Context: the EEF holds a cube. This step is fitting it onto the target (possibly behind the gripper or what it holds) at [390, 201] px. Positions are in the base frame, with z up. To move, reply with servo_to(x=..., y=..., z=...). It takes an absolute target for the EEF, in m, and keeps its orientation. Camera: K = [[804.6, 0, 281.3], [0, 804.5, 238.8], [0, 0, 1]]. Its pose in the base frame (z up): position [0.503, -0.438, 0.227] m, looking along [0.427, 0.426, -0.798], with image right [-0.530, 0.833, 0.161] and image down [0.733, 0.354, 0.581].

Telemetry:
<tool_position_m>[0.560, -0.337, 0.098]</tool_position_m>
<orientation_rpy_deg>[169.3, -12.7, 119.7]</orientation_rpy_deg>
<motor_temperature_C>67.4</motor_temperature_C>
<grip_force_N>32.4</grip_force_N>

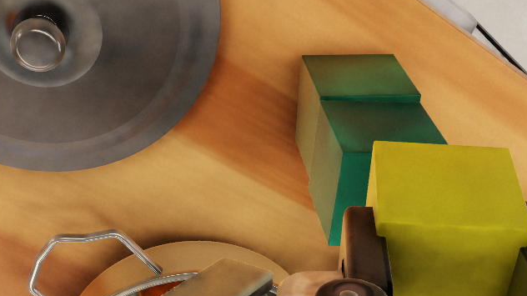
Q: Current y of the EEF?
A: -0.337 m
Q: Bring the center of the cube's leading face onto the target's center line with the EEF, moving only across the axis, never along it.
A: servo_to(x=0.574, y=-0.329, z=0.098)
